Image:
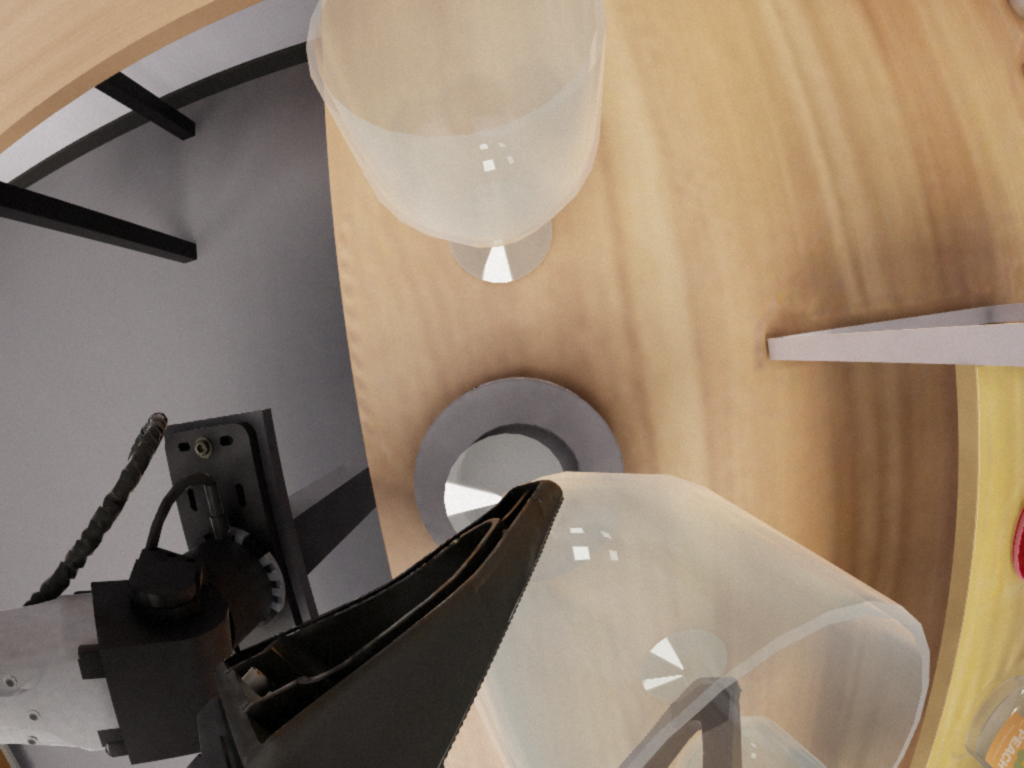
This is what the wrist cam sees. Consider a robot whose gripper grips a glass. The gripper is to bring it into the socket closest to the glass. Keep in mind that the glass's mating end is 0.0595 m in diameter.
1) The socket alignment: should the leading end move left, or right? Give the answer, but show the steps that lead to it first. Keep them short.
Leading end at (507,495), socket at (519,486)
Gap along the axis ≈ 21.4 mm
Pushed straight in, it lands at (508,484)
Its miss has a component of 10.6 px left
Scale that way ≈ 1.94 px/mm
Offset = 10.6 / 1.94 = 5.5 mm
Answer: right
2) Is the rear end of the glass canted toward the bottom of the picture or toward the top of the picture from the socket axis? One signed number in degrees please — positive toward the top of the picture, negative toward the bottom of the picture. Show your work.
Leading end at (507,495)
50 mm back along its center line: (532,525)
If it were straight, that would be at (502,528)
The difference has a component of 2.5 px toward the top of the picture
At about 2.44 px/mm, that's 2.5 / 2.44 = 1.0 mm
Its rear end leans asin(1.0 / 50) = 1° that way, so its leading end points toward the bottom of the picture
Answer: 1
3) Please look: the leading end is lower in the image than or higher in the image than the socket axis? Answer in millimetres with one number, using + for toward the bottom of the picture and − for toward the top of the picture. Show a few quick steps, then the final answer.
Leading end at (507,495), socket at (519,486)
Gap along the axis ≈ 21.4 mm
Pushed straight in, it lands at (508,484)
Its miss has a component of 1.3 px toward the top of the picture
Scale that way ≈ 1.87 px/mm
Offset = 1.3 / 1.87 = 0.7 mm
Answer: -0.7
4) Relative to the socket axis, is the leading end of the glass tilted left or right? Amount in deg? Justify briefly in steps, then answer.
Leading end at (507,495)
50 mm back along its center line: (532,525)
If it were straight, that would be at (502,528)
The difference has a component of 30.0 px right
At about 2.6 px/mm, that's 30.0 / 2.6 = 11.5 mm
Its rear end leans asin(11.5 / 50) = 13° that way, so its leading end points left
Answer: left, 13°
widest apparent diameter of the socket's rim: 127 px
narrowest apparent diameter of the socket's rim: 122 px
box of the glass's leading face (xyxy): [444, 433, 567, 554]
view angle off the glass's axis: 18°
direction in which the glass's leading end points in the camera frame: [-0.20, -0.03, 0.98]
